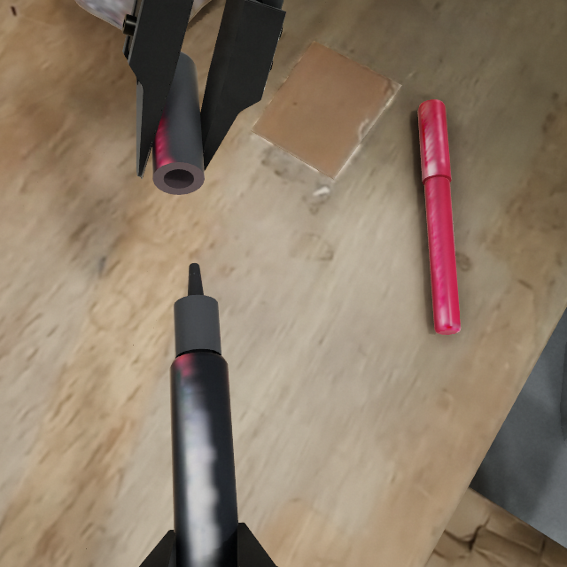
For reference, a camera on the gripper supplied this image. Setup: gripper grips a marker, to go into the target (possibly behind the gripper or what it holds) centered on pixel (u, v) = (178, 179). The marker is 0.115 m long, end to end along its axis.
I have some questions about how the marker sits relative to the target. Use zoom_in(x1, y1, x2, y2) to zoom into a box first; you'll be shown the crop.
zoom_in(30, 80, 360, 410)
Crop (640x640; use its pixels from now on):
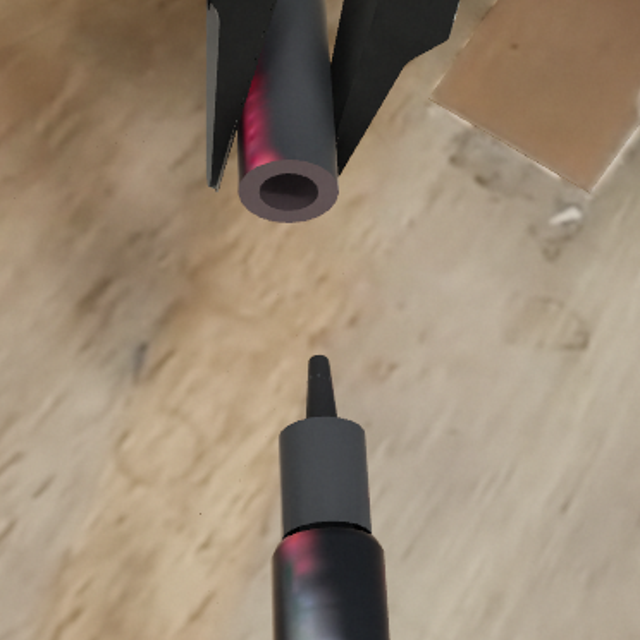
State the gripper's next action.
Shift the marker 3.1 mm left and 3.4 mm away from the camera. Then slide it straight in.
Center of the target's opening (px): [288, 192]
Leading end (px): [318, 359]
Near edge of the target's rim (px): [287, 173]
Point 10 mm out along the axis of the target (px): [291, 244]
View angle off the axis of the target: 51°
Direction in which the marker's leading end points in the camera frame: [-0.11, -0.87, 0.48]
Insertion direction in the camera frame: [-0.11, -0.86, 0.49]
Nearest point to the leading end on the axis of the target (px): [296, 372]
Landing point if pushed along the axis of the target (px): [308, 177]
